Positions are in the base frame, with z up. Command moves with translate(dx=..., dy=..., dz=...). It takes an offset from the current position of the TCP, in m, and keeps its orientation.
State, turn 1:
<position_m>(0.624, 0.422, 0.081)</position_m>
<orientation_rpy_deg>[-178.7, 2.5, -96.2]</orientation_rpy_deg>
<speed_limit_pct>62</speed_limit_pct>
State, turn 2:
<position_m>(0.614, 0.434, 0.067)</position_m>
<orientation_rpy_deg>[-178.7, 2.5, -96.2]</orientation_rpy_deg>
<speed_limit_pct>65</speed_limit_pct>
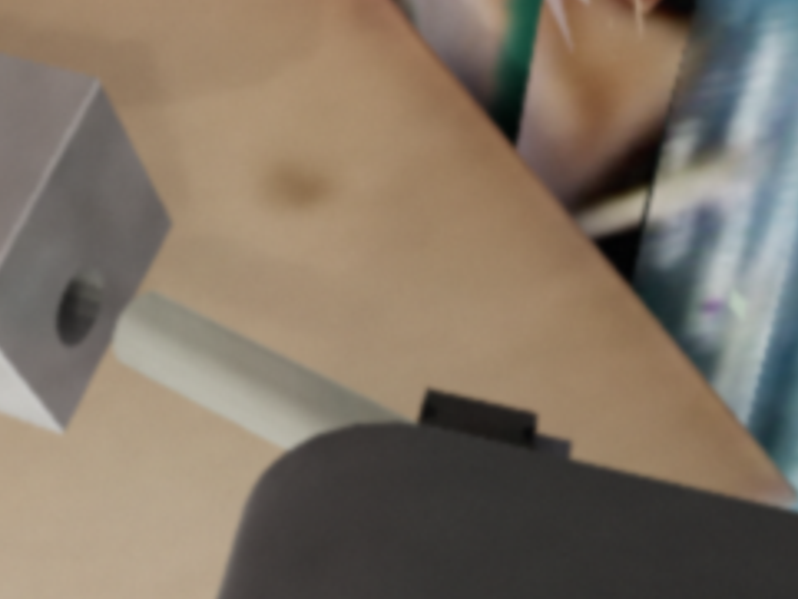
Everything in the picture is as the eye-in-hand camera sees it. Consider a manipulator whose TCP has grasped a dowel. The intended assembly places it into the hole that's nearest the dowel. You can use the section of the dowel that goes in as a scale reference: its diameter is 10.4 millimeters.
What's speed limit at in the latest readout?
65%
